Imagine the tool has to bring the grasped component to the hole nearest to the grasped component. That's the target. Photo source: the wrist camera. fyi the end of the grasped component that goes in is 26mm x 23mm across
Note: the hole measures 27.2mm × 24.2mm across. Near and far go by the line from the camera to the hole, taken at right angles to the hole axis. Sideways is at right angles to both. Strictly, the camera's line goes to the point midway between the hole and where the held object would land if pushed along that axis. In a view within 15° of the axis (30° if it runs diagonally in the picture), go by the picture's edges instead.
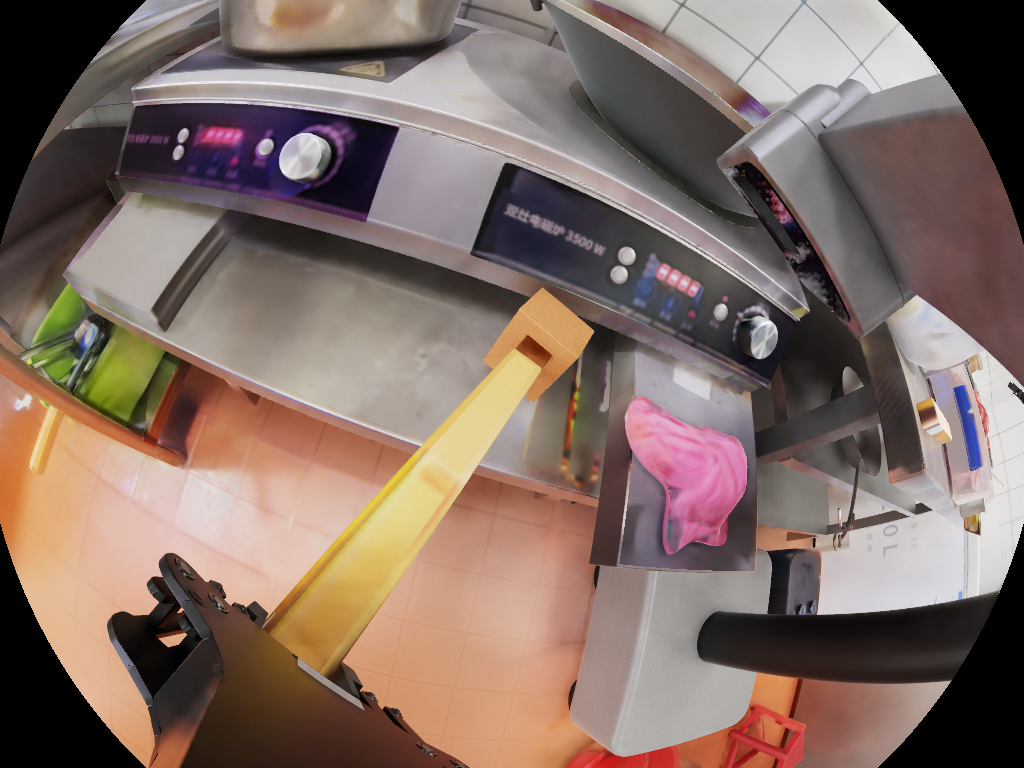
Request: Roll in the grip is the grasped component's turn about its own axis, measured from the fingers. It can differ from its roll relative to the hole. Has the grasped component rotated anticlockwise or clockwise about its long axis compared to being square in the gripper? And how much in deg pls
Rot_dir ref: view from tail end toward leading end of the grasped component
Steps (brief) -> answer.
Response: Across its leading end, its midline runs from (507, 357) to (535, 377)
Square in the fingers, that would run from (509, 355) to (533, 380)
So it's rolled about 13° anticlockwise
Answer: 13 deg anticlockwise

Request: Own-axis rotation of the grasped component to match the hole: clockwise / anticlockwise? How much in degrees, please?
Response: 5 deg clockwise

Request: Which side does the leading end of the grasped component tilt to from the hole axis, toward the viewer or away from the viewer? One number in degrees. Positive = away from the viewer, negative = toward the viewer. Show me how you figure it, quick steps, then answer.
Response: Leading end at (521, 367)
50 mm back along its center line: (489, 408)
If it were straight, that would be at (486, 410)
The difference has a component of 4.0 px toward the viewer
At about 1.02 px/mm, that's 4.0 / 1.02 = 3.9 mm
Its tail end leans asin(3.9 / 50) = 4° that way, so its leading end points away from the viewer
Answer: 4

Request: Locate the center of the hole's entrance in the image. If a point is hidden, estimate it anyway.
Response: (532, 355)

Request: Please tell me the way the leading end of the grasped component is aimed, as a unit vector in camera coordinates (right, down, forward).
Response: [0.40, -0.52, 0.75]

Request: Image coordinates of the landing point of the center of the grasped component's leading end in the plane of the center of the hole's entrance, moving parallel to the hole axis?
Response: (533, 353)
